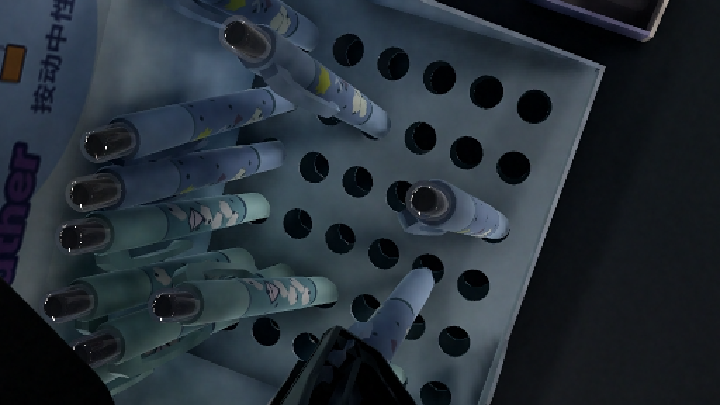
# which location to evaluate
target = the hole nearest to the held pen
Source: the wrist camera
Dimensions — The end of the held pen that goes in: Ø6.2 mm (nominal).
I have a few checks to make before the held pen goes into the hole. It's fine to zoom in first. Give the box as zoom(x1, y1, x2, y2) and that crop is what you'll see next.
zoom(360, 200, 510, 350)
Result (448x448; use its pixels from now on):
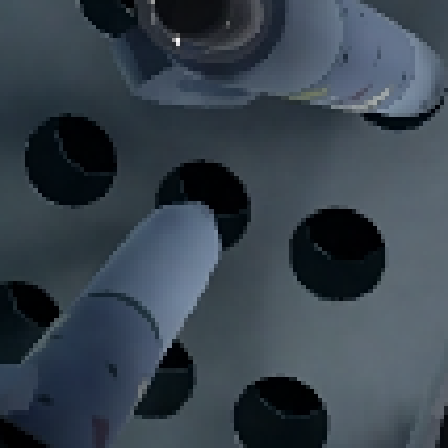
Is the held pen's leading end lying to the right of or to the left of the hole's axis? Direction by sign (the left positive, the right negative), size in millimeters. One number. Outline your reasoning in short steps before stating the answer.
Leading end at (201, 212), hole at (202, 208)
Gap along the axis ≈ 3.1 mm
Pushed straight in, it lands at (205, 206)
Its miss has a component of 2.8 px to the right
Scale that way ≈ 8.22 px/mm
Offset = 2.8 / 8.22 = 0.3 mm
So: -0.3
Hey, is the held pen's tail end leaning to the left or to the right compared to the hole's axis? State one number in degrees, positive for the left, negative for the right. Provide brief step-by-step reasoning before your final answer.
Leading end at (201, 212)
50 mm back along its center line: (110, 341)
If it were straight, that would be at (136, 325)
The difference has a component of 26.0 px to the left
At about 10.05 px/mm, that's 26.0 / 10.05 = 2.6 mm
Its tail end leans asin(2.6 / 50) = 3° that way, so its leading end points to the right
So: 3
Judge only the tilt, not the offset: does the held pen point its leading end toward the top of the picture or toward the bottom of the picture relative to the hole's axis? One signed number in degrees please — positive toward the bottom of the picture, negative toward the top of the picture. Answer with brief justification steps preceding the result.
Leading end at (201, 212)
50 mm back along its center line: (110, 341)
If it were straight, that would be at (136, 325)
The difference has a component of 17.2 px toward the bottom of the picture
At about 9.85 px/mm, that's 17.2 / 9.85 = 1.7 mm
Its tail end leans asin(1.7 / 50) = 2° that way, so its leading end points toward the top of the picture
So: -2
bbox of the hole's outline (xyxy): [154, 161, 250, 255]
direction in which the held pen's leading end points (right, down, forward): [0.27, -0.17, 0.95]
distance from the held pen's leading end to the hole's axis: 0.4 mm
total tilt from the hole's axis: 4 degrees
